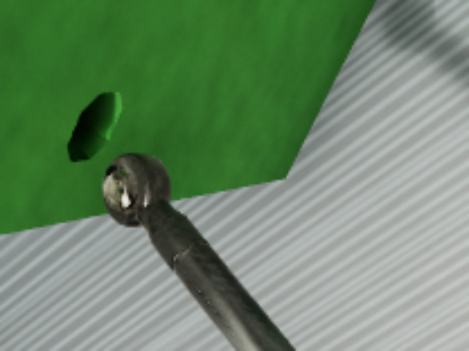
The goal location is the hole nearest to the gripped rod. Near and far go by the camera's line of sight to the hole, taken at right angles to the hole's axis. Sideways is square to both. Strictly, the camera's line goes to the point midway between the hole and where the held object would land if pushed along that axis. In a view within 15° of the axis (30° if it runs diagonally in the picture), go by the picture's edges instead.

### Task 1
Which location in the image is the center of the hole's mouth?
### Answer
(95, 127)
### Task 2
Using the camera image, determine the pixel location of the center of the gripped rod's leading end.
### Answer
(116, 165)
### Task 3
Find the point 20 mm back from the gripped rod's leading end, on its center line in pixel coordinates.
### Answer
(201, 272)
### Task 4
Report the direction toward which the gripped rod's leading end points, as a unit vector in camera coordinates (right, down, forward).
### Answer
[-0.62, -0.67, 0.41]
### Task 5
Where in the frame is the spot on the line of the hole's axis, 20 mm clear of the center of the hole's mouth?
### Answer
(201, 215)
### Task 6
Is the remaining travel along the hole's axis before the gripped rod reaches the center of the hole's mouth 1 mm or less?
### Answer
No
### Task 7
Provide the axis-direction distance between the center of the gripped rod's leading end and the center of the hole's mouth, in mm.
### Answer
6
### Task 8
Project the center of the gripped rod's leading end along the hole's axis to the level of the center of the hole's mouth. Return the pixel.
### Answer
(84, 138)
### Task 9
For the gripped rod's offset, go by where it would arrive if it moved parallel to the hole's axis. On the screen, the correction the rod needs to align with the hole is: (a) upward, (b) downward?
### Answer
(a) upward
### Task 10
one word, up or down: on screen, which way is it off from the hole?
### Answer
down
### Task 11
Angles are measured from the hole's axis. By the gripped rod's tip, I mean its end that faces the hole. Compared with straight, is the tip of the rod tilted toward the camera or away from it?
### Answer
The tip is tilted 5° away from the camera.
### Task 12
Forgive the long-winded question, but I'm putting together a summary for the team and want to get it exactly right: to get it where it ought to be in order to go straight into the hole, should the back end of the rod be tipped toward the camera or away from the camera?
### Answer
Away
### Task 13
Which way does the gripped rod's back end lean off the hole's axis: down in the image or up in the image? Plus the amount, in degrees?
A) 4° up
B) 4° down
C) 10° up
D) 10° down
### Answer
D
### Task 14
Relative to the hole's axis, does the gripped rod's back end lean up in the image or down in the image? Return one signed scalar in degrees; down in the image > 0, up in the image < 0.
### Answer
10
